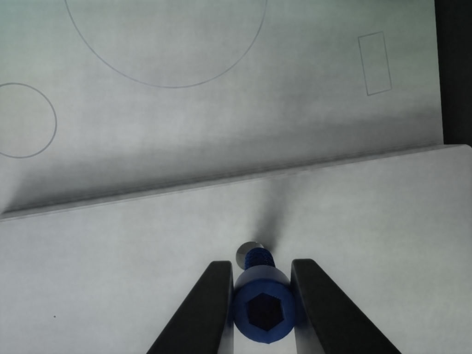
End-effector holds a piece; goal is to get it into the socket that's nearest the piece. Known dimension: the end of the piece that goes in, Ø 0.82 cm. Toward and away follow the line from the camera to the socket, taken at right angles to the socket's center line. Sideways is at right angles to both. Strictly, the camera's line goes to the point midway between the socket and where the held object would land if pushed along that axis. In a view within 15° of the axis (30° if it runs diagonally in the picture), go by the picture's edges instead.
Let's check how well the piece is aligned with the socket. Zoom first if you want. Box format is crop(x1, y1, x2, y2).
crop(190, 230, 310, 350)
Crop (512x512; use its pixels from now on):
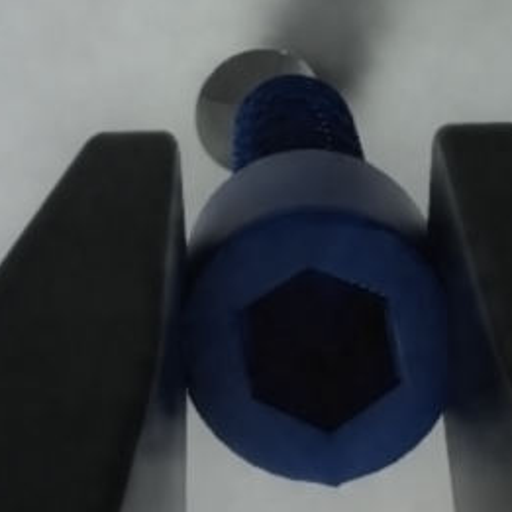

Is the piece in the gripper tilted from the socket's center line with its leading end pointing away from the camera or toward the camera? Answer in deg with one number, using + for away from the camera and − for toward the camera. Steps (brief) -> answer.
Leading end at [293, 131]
20 mm back along its center line: [308, 261]
If it were straight, that would be at [368, 279]
The difference has a component of 40.7 px toward the camera
At about 18.2 px/mm, that's 40.7 / 18.2 = 2.2 mm
Its tail end leans asin(2.2 / 20) = 6° that way, so its leading end points away from the camera
Answer: 6

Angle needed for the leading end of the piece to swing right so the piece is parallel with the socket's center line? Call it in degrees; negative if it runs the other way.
-7

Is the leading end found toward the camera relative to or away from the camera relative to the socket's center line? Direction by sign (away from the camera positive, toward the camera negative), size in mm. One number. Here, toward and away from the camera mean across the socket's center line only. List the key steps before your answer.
Leading end at [293, 131], socket at [260, 113]
Gap along the axis ≈ 3.3 mm
Pushed straight in, it lands at [284, 114]
Its miss has a component of 11.3 px away from the camera
Scale that way ≈ 13.64 px/mm
Offset = 11.3 / 13.64 = 0.8 mm
Answer: 0.8

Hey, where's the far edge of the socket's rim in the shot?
[287, 168]

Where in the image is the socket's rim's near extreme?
[233, 57]

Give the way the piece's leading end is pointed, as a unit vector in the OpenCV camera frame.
[0.04, -0.05, 1.00]
